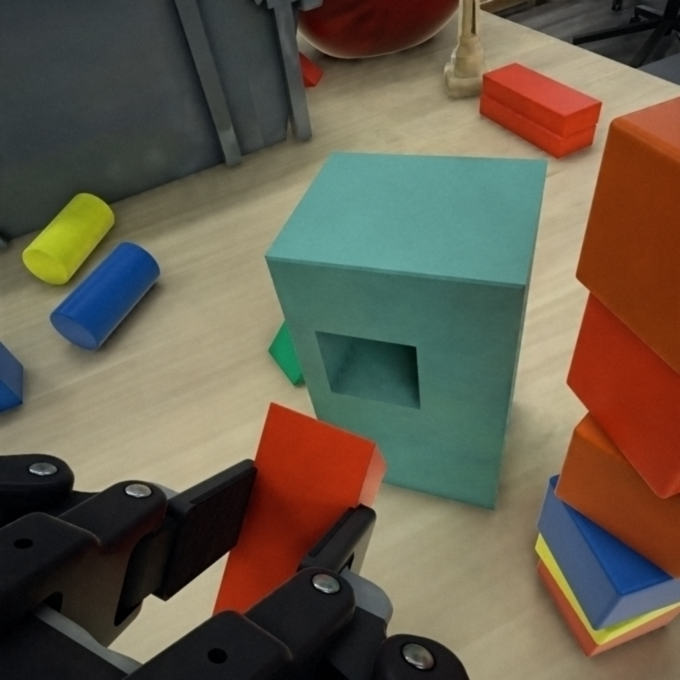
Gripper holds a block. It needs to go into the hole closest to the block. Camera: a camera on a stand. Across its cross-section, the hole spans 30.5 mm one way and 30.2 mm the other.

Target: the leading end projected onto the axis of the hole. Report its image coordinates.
(341, 443)

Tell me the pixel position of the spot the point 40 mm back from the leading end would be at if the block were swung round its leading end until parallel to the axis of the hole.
(273, 582)

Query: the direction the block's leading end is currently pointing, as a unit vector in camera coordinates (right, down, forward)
[0.40, -0.86, 0.31]

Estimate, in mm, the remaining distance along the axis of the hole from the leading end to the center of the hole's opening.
26.0 mm

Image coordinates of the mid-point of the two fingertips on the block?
(302, 515)

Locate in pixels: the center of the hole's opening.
(369, 371)

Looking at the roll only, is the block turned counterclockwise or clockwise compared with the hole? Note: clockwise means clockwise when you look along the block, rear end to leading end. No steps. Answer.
Clockwise

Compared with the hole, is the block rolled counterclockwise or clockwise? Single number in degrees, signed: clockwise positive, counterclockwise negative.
5.0

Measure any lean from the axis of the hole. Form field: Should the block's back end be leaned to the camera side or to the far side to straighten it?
The back end should be leaned 18.7° to the camera side.

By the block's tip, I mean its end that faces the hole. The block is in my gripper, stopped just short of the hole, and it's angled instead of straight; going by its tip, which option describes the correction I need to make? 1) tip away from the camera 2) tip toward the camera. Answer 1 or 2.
1

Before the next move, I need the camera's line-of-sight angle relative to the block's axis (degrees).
81.4 degrees

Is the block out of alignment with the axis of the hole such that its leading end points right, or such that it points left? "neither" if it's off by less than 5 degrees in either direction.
neither

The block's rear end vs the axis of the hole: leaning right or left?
Left

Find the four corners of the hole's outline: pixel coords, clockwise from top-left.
(314, 330), (416, 346), (420, 409), (331, 392)

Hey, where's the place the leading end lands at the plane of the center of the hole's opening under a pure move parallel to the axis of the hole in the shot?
(361, 363)

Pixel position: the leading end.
(332, 435)

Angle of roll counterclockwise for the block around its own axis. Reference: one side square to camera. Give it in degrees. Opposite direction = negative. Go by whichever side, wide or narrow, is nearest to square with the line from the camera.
15.9

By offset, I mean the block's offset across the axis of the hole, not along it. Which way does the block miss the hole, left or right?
left

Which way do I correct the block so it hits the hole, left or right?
right
